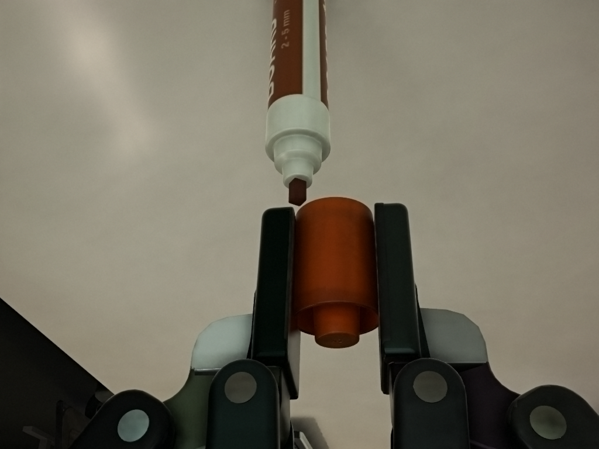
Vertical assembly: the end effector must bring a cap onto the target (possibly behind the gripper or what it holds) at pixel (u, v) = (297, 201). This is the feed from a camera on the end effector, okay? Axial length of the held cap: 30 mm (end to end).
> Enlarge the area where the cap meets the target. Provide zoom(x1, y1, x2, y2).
zoom(160, 100, 440, 380)
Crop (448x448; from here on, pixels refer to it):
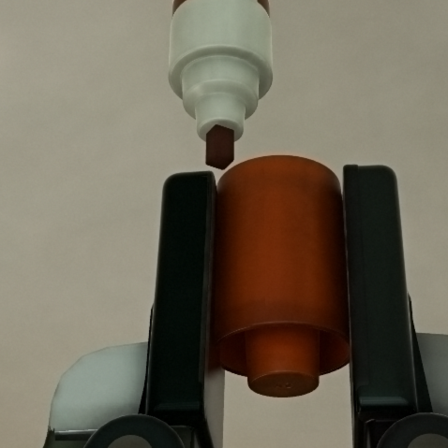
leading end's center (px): (278, 188)
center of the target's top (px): (219, 163)
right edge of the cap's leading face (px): (340, 188)
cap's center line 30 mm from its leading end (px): (283, 384)
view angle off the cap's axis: 58 degrees
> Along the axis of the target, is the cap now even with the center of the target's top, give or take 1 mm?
no
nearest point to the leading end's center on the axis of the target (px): (219, 220)
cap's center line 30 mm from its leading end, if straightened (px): (283, 384)
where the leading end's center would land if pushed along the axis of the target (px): (276, 129)
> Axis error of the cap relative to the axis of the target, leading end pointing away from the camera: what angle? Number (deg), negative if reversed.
0
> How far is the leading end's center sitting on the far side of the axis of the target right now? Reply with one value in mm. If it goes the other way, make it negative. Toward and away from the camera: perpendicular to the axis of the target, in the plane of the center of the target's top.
-9
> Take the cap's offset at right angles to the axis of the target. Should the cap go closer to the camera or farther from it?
Farther
